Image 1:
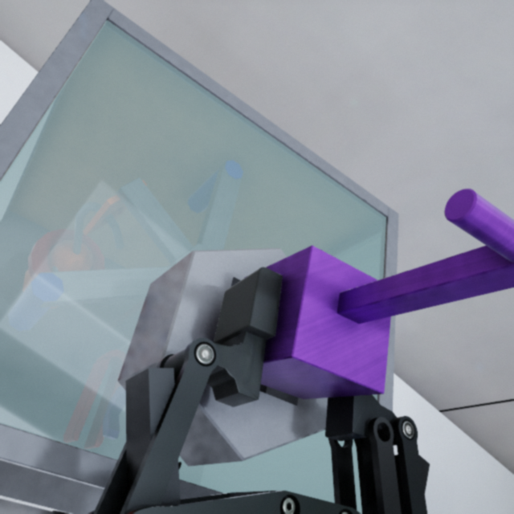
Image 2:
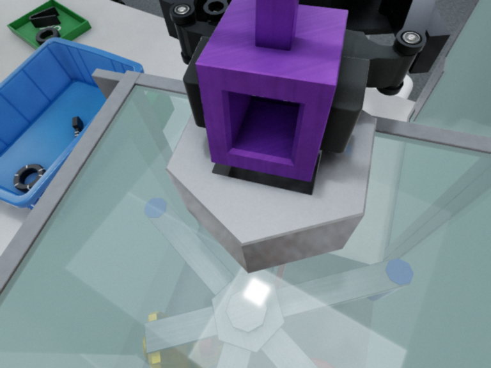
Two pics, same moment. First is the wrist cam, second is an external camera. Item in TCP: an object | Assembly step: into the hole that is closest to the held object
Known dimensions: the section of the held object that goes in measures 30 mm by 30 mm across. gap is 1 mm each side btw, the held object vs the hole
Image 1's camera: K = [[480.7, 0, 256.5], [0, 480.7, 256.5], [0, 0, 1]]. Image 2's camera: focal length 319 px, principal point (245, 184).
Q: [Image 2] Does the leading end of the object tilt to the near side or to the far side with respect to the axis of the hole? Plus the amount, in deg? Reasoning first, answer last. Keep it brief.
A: If it were straight, the object would be seen about 37° from end-on
It's seen about 43° from end-on
Its rear end leans 43 - 37 = 6° to the far side, so its leading end points to the near side
Final answer: 6° to the near side
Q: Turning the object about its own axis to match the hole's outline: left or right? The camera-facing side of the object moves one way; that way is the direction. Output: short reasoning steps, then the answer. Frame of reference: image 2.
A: Across its leading end, its midline runs from (225, 127) to (317, 144)
Matched to the hole, that would run from (225, 126) to (317, 145)
So it's rolled about 2° right
Final answer: Left
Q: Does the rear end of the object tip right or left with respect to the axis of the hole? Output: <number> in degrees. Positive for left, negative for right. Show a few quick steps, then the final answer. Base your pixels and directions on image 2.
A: Leading end at (270, 135)
30 mm back along its center line: (276, 49)
If it were straight, that would be at (270, 58)
The difference has a component of 6.2 px right
At about 4.2 px/mm, that's 6.2 / 4.2 = 1.5 mm
Its rear end leans asin(1.5 / 30) = 3° that way, so its leading end points left
Final answer: -3
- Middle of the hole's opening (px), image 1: (264, 340)
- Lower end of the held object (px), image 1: (273, 337)
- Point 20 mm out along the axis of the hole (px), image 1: (305, 323)
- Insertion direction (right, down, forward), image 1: [-0.58, 0.36, 0.73]
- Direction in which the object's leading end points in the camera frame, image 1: [-0.54, 0.28, 0.80]
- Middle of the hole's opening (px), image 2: (273, 142)
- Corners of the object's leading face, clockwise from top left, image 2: (237, 97), (323, 112), (310, 182), (211, 162)
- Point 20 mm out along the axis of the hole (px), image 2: (273, 99)
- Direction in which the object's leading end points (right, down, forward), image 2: [0.01, 0.57, 0.82]
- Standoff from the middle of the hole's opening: 3.6 mm
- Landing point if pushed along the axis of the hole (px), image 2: (270, 142)
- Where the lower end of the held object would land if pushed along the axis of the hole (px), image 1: (266, 340)
